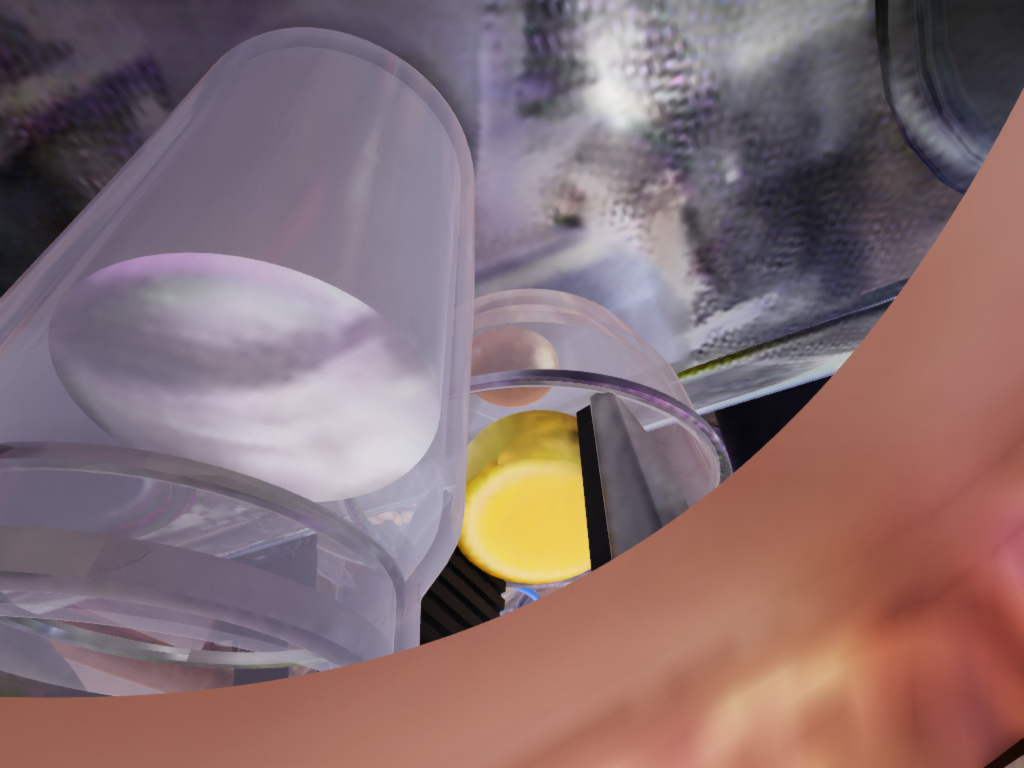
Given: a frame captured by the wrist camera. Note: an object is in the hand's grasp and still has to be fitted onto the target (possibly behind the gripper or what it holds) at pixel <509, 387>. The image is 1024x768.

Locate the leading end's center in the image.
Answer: (536, 474)
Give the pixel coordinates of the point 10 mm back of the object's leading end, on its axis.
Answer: (538, 510)
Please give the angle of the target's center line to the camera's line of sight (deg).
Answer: 47.3°
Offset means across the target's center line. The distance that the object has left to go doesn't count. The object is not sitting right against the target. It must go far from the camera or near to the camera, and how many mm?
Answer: Far from the camera, by 9.0 mm.
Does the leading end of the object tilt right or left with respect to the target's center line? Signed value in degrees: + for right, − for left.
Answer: -0.7
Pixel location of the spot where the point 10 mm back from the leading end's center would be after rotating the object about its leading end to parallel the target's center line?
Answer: (537, 519)
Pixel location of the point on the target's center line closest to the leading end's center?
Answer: (509, 499)
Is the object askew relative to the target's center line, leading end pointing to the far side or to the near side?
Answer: Far side
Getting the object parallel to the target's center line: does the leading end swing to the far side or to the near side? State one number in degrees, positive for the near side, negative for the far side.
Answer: 15.2
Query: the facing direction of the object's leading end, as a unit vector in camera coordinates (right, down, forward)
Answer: [-0.01, -0.53, 0.85]
